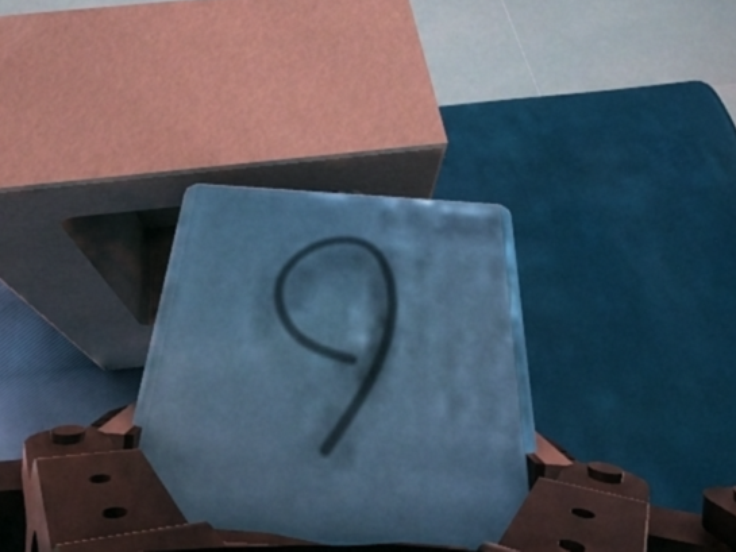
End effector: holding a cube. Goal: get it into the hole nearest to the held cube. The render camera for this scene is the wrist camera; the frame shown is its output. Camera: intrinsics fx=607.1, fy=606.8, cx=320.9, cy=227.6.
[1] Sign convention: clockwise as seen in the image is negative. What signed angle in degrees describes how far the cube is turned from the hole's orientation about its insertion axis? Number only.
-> -2
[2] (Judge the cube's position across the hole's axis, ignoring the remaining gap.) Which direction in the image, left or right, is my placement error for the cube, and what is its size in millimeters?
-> Right, 30 mm
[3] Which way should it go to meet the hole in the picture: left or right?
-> Left
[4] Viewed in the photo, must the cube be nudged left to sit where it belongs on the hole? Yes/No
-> Yes
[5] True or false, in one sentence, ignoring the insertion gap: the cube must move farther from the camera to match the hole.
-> True, it must move farther from the camera.
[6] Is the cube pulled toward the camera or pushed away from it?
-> pulled
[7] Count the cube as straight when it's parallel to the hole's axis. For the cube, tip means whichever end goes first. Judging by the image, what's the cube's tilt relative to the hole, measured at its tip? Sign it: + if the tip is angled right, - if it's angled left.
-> 10°
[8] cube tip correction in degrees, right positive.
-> -10
